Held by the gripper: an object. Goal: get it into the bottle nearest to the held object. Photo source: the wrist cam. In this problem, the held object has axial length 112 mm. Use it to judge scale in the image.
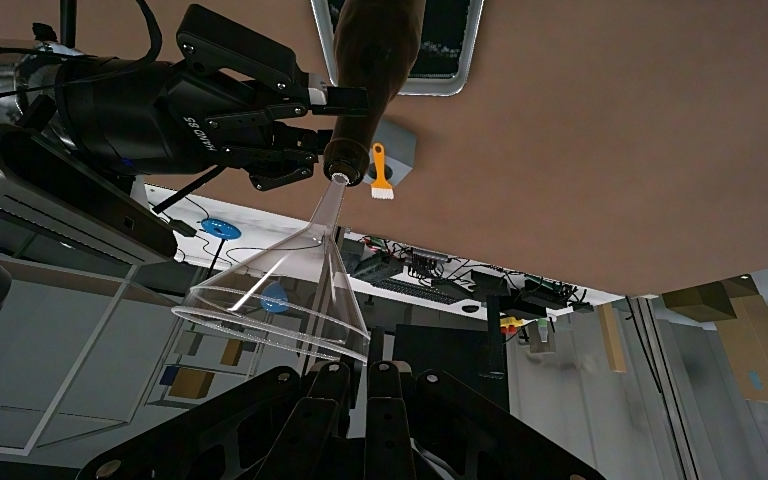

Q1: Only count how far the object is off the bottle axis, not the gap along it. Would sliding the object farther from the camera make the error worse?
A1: Yes
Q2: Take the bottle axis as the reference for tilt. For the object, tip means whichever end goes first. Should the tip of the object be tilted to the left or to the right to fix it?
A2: The tip should be tilted to the left.
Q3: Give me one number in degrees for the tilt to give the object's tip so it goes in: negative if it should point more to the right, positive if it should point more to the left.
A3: +5°
